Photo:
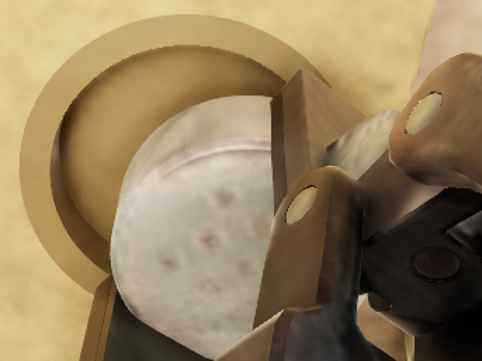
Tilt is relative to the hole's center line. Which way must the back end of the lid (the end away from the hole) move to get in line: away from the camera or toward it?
Toward it

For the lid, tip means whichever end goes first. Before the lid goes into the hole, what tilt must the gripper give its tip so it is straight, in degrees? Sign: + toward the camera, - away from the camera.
-4°

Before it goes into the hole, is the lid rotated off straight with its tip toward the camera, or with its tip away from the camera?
It's rotated with its tip toward the camera.

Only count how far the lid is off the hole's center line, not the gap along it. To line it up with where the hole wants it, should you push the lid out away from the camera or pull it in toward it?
Pull in

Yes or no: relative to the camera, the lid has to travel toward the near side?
Yes

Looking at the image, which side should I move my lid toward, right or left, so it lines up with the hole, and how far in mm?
Left, 9.2 mm

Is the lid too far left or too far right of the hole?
right
